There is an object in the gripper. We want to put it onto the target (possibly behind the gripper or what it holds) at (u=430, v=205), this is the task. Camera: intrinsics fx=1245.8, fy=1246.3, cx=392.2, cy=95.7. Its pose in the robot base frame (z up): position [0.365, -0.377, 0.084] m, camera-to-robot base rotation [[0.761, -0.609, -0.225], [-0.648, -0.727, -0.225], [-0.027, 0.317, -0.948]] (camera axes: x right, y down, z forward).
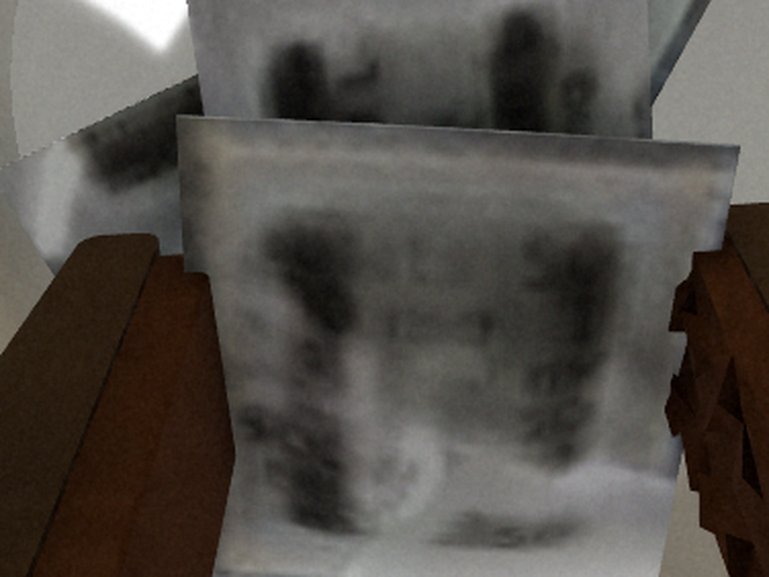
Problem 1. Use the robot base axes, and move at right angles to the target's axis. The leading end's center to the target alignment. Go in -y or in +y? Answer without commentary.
+y
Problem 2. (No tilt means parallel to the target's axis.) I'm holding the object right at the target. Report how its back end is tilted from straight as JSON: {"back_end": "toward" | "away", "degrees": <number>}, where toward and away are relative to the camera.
{"back_end": "away", "degrees": 8}
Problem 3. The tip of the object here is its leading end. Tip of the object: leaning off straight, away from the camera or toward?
Toward
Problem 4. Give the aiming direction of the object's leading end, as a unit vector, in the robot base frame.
[0.07, 0.12, -0.99]
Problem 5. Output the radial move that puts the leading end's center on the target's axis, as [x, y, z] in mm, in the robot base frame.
[3.8, 5.3, 0.0]
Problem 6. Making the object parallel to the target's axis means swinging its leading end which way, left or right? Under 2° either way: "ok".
ok
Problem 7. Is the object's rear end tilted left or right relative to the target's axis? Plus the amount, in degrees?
Right, 1°
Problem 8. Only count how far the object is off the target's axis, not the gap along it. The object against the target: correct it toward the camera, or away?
toward the camera
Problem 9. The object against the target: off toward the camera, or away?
away
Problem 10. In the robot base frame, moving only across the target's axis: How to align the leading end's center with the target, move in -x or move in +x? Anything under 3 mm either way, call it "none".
+x
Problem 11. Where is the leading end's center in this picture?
(440, 365)
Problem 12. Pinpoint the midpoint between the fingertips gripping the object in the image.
(442, 336)
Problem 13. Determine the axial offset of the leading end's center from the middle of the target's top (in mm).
7 mm
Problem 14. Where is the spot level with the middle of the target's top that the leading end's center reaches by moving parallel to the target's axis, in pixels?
(439, 306)
